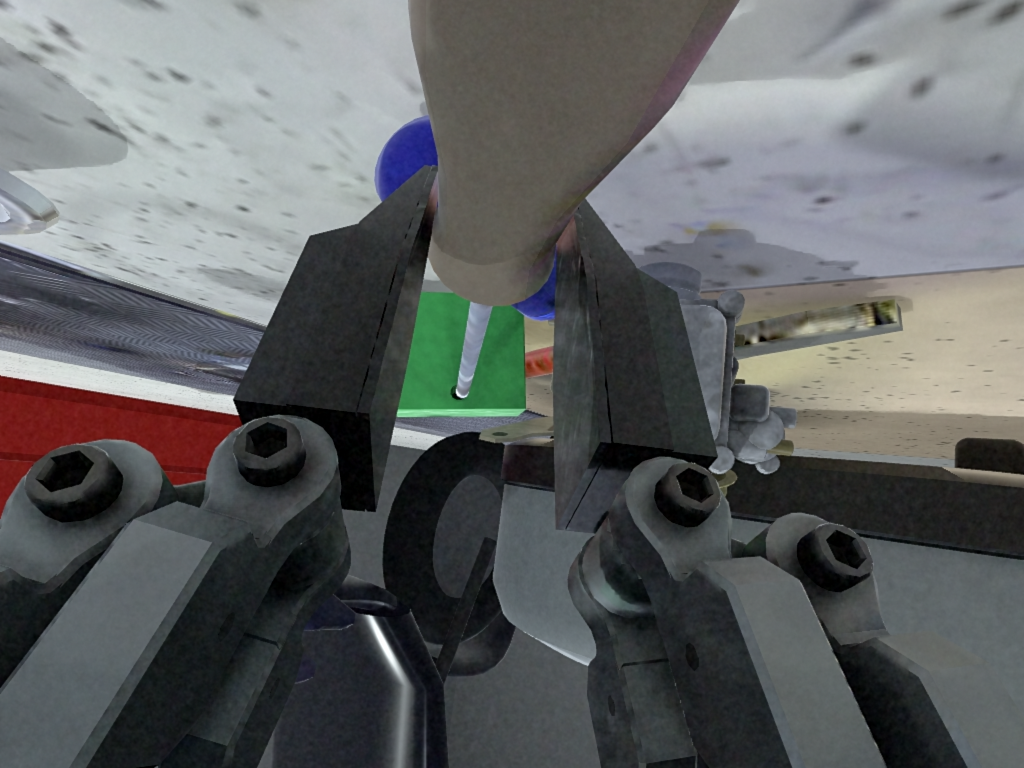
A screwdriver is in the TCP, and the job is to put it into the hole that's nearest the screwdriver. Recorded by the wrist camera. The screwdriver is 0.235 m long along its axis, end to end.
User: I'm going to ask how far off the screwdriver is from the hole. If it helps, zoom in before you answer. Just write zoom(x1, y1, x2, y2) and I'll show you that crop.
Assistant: zoom(410, 340, 510, 440)
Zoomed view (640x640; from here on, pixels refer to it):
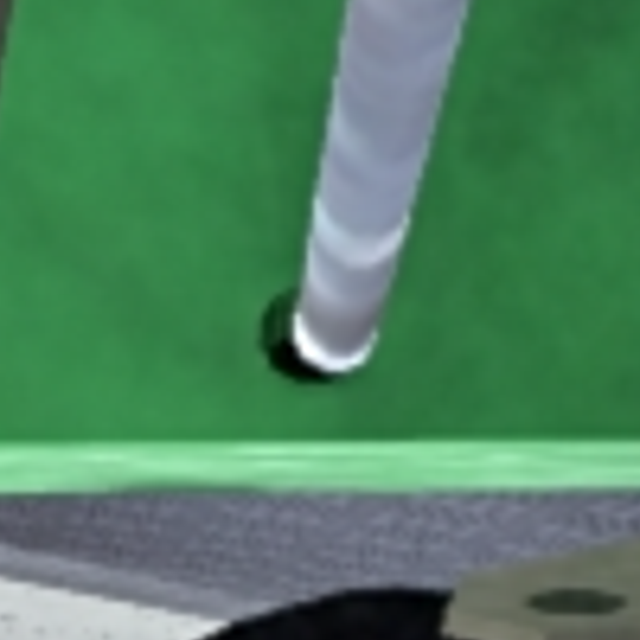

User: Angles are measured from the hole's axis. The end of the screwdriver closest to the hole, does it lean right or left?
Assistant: It leans left.

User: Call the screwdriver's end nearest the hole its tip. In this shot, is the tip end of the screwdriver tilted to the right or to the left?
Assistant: It's tilted to the left.

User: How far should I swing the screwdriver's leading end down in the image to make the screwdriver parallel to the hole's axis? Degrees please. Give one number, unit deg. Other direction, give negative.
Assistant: -3
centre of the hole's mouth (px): (311, 334)
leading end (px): (335, 332)
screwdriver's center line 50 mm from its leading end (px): (393, 155)
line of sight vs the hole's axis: 8°
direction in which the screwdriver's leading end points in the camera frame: [-0.15, 0.21, 0.97]

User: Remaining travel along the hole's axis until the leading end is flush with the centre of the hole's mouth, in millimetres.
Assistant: Hard to tell when looking along the axis: roughly 0 to 11 mm. A side view would help.
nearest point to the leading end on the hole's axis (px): (311, 330)
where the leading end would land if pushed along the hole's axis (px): (334, 336)
